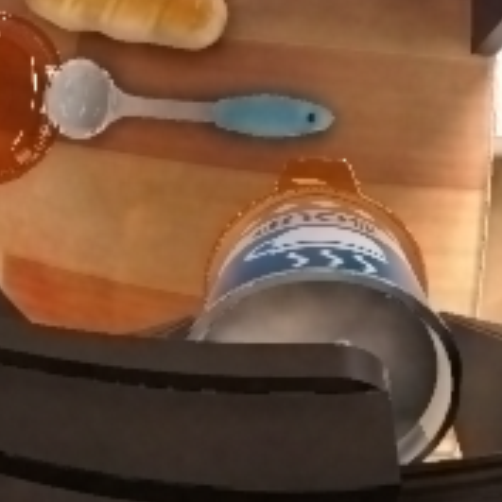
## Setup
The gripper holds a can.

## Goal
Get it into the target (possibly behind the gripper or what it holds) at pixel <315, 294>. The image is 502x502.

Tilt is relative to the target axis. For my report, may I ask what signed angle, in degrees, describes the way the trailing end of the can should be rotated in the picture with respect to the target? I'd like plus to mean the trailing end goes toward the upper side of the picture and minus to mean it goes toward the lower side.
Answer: +12°

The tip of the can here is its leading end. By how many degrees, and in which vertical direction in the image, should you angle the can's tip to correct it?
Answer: 12° down

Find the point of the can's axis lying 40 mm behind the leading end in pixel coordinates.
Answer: [316, 329]

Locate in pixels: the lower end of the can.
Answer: [315, 282]

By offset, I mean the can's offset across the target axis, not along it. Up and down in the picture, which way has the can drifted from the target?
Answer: Up

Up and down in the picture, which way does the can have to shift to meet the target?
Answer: Down

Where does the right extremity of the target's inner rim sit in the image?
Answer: [423, 290]

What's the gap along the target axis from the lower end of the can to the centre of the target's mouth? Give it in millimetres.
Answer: Can't tell exactly when looking along the axis: about 0 to 21 mm. A side view would help.
